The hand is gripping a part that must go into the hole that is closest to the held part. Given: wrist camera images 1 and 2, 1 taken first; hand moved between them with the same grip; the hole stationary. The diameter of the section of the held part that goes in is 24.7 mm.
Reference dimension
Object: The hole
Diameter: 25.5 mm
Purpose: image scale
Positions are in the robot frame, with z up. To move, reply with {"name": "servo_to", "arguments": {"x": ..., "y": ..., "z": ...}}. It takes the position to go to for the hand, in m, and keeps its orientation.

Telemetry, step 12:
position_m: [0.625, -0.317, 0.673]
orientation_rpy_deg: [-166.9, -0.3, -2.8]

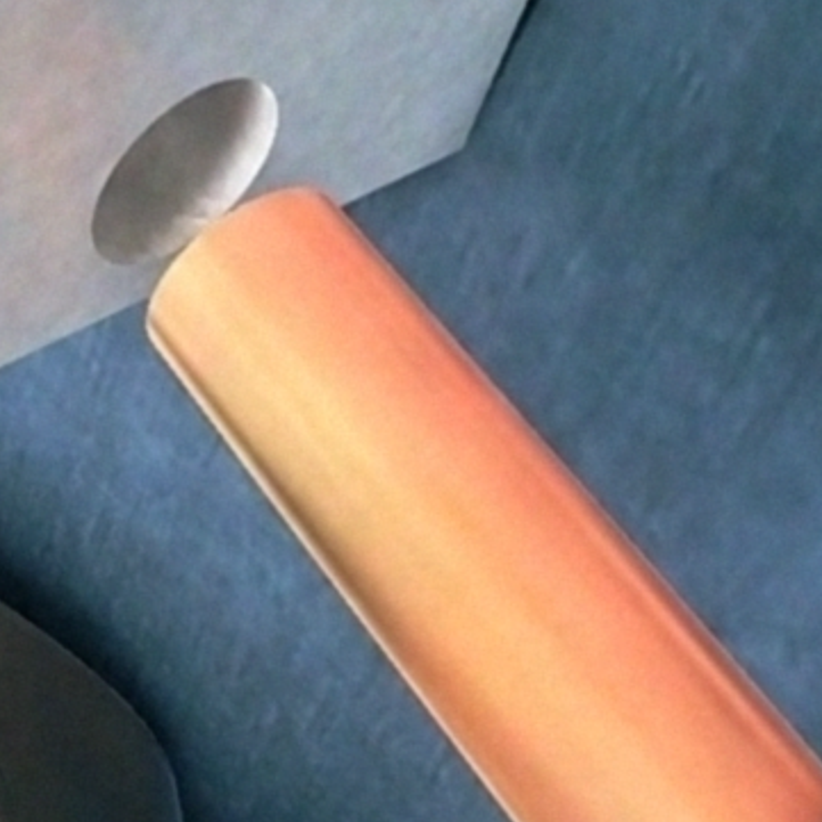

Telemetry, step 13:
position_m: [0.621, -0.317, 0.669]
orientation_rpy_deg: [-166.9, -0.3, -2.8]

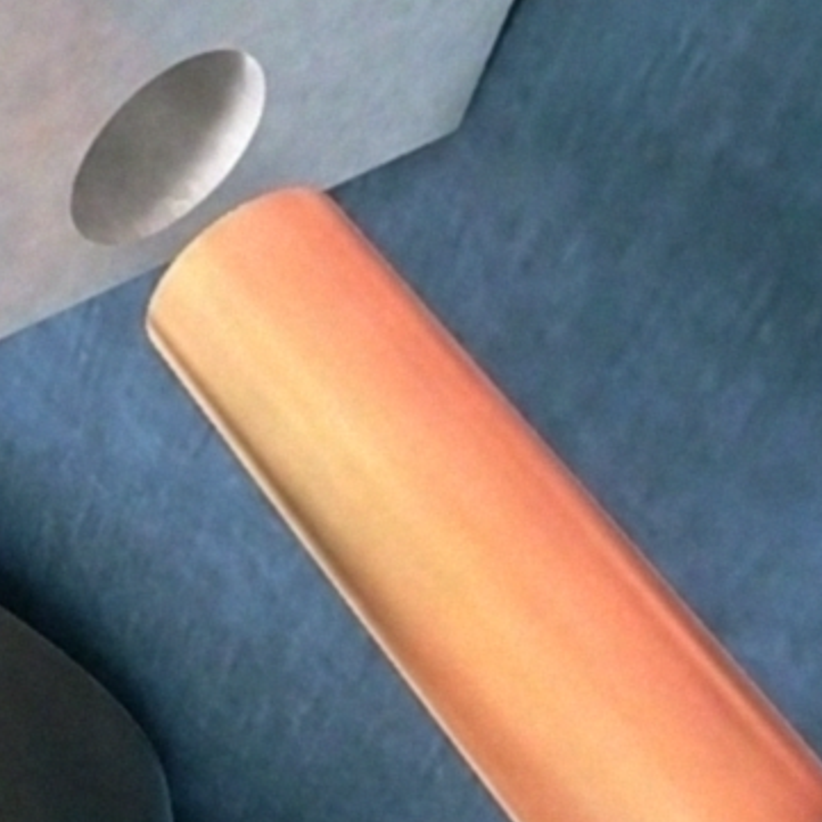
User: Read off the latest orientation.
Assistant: [-166.9, -0.3, -2.8]

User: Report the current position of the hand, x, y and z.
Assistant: [0.621, -0.317, 0.669]

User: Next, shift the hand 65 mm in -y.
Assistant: {"name": "servo_to", "arguments": {"x": 0.621, "y": -0.382, "z": 0.669}}

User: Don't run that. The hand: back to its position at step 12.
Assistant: {"name": "servo_to", "arguments": {"x": 0.625, "y": -0.317, "z": 0.673}}
